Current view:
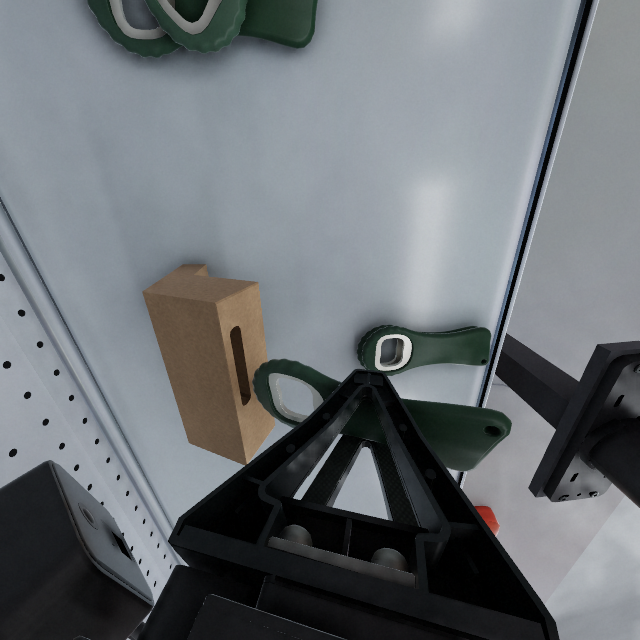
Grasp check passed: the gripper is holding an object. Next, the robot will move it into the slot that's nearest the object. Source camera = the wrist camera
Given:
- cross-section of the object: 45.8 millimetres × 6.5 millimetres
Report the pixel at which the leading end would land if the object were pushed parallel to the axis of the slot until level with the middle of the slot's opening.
(242, 384)
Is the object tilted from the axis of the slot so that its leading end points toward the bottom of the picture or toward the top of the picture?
Down
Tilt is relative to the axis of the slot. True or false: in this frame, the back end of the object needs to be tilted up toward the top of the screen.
False
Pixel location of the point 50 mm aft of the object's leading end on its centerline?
(347, 409)
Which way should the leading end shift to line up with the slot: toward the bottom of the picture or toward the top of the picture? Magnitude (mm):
Up, 7.7 mm
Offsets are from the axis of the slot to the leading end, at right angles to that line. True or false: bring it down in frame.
False
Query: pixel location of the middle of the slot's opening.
(241, 367)
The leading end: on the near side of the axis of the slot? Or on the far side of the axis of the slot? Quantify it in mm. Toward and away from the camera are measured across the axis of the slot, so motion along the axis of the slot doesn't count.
Far side, 5.4 mm
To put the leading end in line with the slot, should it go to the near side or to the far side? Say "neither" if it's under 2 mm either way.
Near side
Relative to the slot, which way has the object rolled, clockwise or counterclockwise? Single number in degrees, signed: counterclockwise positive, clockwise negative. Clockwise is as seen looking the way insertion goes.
8.2
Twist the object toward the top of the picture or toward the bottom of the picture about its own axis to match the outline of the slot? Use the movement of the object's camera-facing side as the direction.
Up
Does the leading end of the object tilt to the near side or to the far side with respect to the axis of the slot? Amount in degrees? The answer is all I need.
Far side, 1.2°
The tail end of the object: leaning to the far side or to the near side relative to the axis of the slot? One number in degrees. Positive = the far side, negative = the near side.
-1.2
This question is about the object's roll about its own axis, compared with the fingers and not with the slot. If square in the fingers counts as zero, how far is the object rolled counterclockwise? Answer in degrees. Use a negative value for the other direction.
0.2
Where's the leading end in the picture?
(254, 387)
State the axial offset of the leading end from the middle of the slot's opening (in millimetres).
7.8 mm
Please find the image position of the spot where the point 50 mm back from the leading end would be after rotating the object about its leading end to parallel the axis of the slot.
(347, 412)
